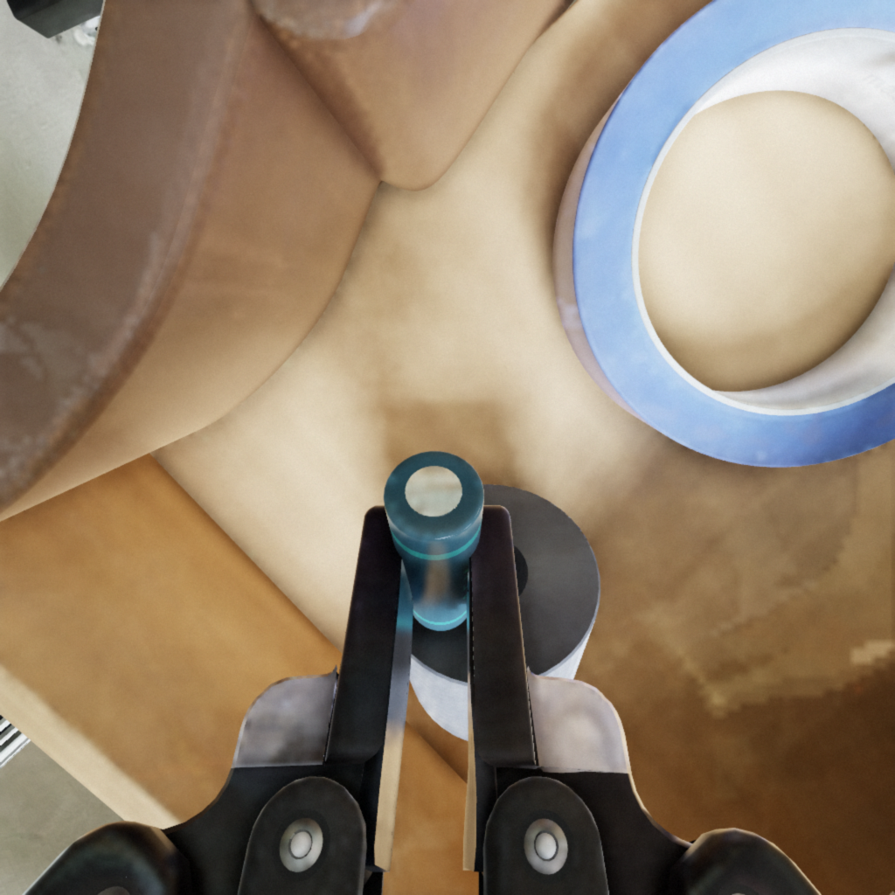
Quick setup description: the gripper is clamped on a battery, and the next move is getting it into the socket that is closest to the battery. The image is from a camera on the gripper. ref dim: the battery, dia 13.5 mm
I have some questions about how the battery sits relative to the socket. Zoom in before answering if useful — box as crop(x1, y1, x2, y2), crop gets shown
crop(260, 430, 570, 740)
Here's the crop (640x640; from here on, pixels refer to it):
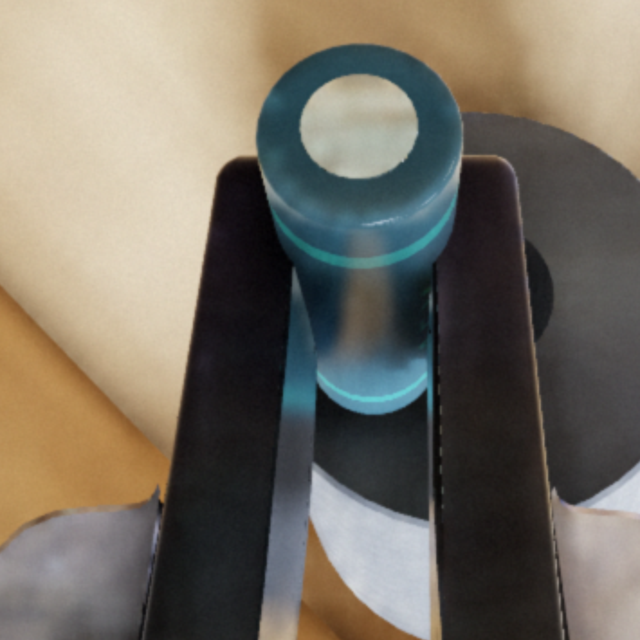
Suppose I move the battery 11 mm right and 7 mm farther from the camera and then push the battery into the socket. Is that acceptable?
Not yet. Swing the battery's back end 3 degrees left and 8 degrees farther from the camera, pivoting on its leading end. Then make that move, and push it straight in.
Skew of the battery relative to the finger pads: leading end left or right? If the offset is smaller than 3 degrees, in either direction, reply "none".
none
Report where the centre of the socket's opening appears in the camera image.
(470, 290)
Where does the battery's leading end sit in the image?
(374, 351)
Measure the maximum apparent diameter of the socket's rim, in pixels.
167
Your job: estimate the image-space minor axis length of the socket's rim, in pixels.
151
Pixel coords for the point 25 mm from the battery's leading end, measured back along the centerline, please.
(368, 265)
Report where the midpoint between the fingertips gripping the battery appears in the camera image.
(369, 219)
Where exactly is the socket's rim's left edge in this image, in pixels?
(387, 298)
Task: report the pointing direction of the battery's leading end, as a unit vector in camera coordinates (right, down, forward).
[0.01, 0.54, 0.84]
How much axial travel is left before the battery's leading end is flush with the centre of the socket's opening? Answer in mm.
1 mm
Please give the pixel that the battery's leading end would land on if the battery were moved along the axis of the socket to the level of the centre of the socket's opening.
(375, 357)
